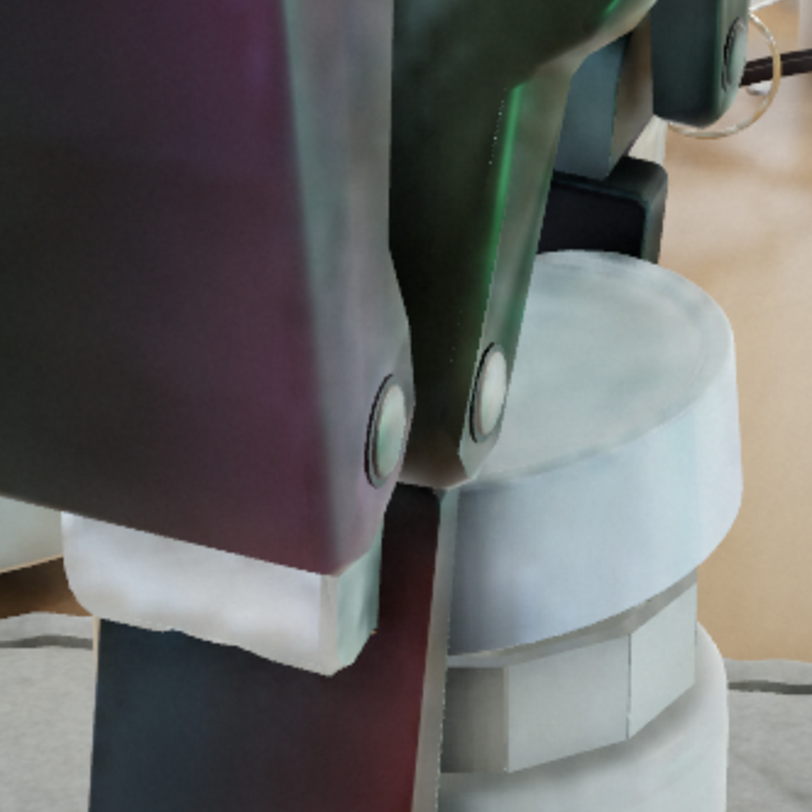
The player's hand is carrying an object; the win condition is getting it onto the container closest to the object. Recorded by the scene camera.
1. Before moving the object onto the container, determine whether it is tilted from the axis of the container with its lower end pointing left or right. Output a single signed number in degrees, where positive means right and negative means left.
5
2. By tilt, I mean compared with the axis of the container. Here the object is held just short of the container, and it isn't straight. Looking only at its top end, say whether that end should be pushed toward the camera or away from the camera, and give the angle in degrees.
Away from the camera, 2°
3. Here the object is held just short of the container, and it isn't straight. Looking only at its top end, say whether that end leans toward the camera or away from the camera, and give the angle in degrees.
Toward the camera, 2°
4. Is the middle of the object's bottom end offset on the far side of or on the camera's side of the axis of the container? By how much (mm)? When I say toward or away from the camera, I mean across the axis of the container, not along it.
camera's side, 3.6 mm
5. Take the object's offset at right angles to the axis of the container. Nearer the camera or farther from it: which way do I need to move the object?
Farther from it.
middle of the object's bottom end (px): (445, 508)
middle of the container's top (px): (452, 548)
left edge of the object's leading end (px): (143, 536)
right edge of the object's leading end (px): (742, 480)
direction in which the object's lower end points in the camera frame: [0.04, 0.92, 0.39]
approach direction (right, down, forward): [-0.04, 0.94, 0.34]
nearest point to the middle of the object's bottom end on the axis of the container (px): (452, 486)
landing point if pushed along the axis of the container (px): (445, 571)
